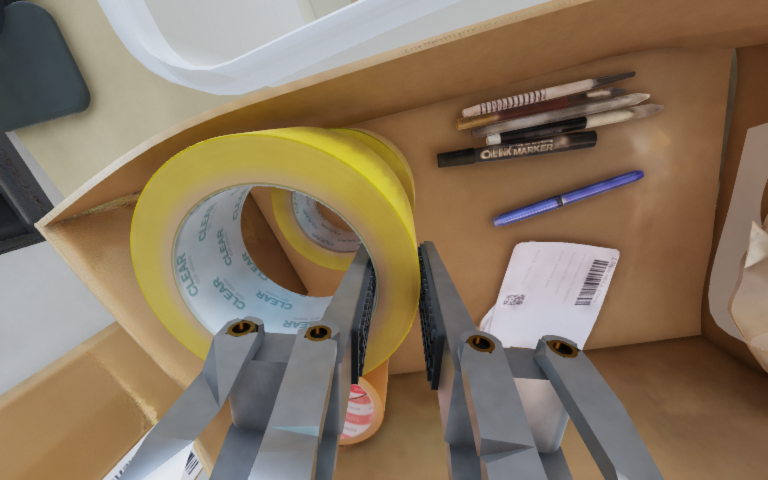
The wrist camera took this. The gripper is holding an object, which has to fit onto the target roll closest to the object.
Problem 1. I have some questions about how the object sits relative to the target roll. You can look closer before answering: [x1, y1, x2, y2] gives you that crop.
[150, 110, 470, 430]
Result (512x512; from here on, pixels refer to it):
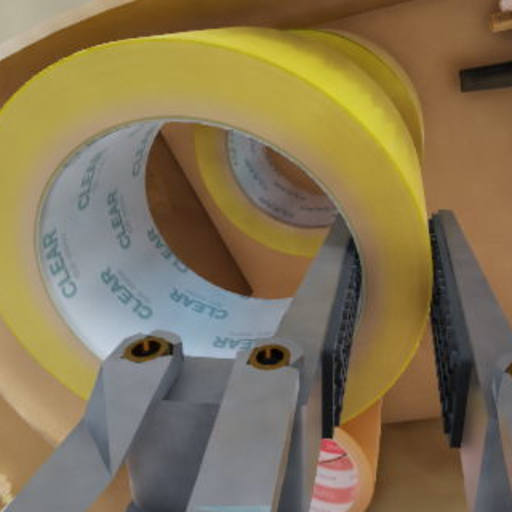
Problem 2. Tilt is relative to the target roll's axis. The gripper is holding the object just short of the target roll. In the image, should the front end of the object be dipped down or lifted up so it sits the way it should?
down
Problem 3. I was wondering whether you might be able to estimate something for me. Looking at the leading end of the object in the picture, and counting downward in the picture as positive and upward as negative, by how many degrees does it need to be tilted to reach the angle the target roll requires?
+3°
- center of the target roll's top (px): (306, 152)
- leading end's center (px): (263, 195)
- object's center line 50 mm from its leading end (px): (216, 262)
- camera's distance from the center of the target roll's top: 25.0 cm
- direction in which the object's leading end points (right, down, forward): [0.05, -0.39, 0.92]
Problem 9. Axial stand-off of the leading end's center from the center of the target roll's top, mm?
Can't tell exactly at this size: probably 69 to 95 mm. A closer look would help.
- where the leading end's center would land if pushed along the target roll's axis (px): (307, 150)
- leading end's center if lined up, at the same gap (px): (262, 198)
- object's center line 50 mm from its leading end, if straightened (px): (207, 254)
